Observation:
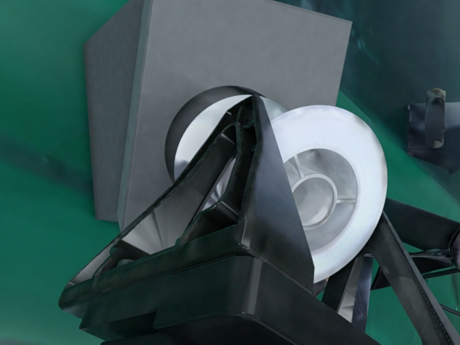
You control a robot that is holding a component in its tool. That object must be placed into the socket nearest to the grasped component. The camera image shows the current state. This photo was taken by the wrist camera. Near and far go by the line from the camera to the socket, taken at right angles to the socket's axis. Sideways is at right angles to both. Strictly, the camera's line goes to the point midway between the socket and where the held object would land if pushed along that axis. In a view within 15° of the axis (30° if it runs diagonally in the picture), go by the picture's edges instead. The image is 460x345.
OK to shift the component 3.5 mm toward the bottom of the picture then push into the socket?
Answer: No. That move goes the wrong way. Swing the component's back end 6.7° to the near side, pivoting on its leading end. Shift the component 3.5 mm toward the top of the picture. Then slide it straight in.
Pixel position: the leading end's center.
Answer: (243, 165)
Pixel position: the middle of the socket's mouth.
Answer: (230, 150)
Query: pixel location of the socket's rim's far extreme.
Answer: (282, 177)
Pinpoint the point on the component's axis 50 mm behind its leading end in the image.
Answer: (301, 199)
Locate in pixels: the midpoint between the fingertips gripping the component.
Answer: (312, 165)
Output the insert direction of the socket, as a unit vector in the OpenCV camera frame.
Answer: [-0.31, -0.20, 0.93]
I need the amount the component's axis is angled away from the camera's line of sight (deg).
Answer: 29.5°
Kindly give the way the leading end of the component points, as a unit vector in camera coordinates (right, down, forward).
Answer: [-0.40, -0.26, 0.88]
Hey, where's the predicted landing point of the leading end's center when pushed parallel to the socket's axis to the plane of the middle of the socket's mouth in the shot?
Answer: (227, 157)
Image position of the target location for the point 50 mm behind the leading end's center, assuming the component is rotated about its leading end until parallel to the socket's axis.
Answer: (291, 190)
